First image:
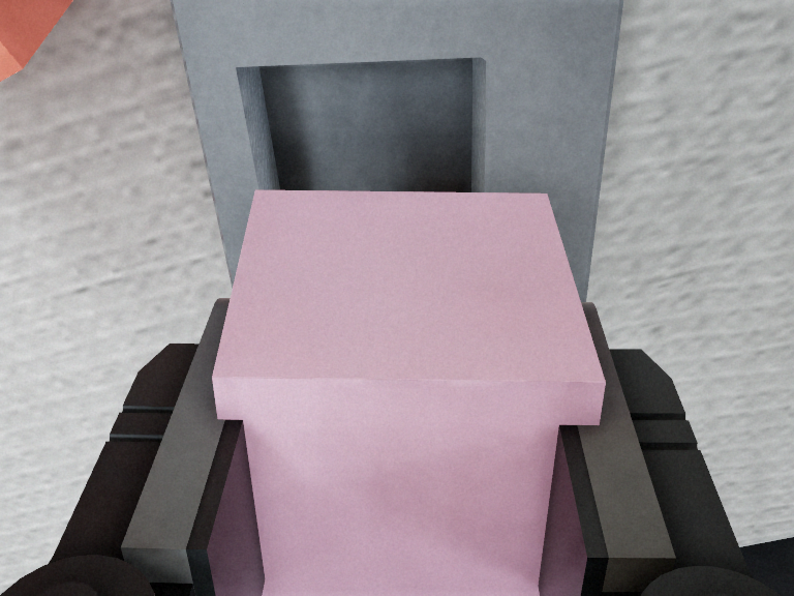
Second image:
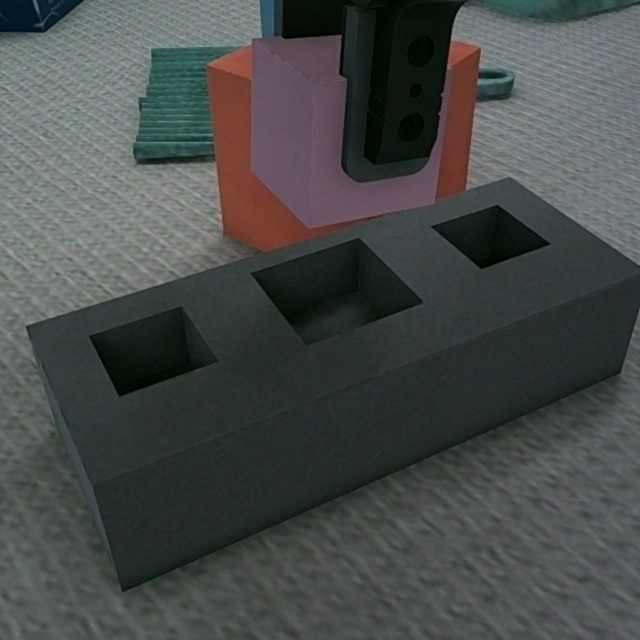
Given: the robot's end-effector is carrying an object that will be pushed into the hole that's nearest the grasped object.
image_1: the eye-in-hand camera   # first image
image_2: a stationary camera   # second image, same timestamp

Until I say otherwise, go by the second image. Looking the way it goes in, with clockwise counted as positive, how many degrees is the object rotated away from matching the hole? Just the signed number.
+2

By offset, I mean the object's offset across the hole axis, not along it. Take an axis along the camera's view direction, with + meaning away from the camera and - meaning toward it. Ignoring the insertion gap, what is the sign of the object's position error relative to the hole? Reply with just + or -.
-

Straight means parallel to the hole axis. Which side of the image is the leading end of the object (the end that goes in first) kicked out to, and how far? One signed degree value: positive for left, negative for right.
3°

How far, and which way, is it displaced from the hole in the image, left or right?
1.5 mm right

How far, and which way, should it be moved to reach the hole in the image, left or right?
1.5 mm left

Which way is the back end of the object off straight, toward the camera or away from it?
Away from the camera, by 5°.

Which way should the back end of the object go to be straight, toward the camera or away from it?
Toward the camera, by 5°.
